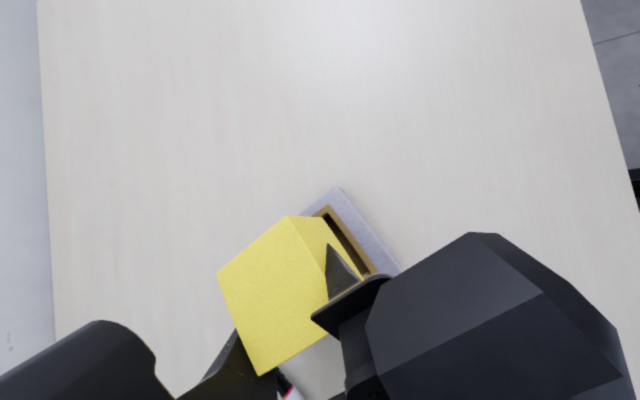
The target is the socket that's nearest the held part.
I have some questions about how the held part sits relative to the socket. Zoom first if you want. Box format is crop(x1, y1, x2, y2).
crop(190, 150, 400, 360)
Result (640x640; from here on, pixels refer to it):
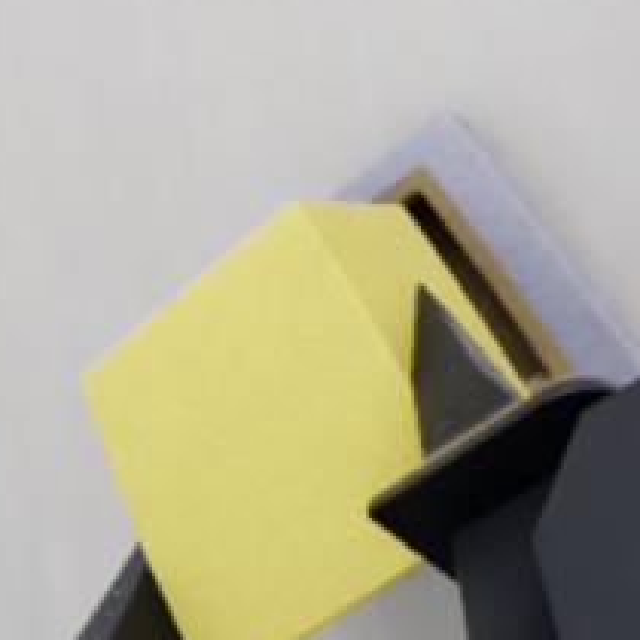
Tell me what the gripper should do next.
Swing the held part's back end 4° right and 3° down in the image, pivoting on its leading end. Shift the held part 1.3 mm right and 2.8 mm up in the image. Then guide it straight in.
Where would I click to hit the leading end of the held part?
[375, 369]
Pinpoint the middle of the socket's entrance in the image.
[395, 344]
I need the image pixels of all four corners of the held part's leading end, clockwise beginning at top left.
[232, 332], [403, 201], [546, 413], [347, 539]
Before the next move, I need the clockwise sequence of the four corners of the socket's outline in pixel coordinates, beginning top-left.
[253, 314], [419, 187], [558, 378], [372, 501]
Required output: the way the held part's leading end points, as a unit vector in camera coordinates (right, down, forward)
[0.33, 0.09, 0.94]
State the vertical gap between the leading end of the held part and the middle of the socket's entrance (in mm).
14.8 mm
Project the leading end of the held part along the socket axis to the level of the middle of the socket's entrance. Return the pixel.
[391, 354]
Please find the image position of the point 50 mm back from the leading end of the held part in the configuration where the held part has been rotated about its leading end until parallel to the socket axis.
[296, 445]
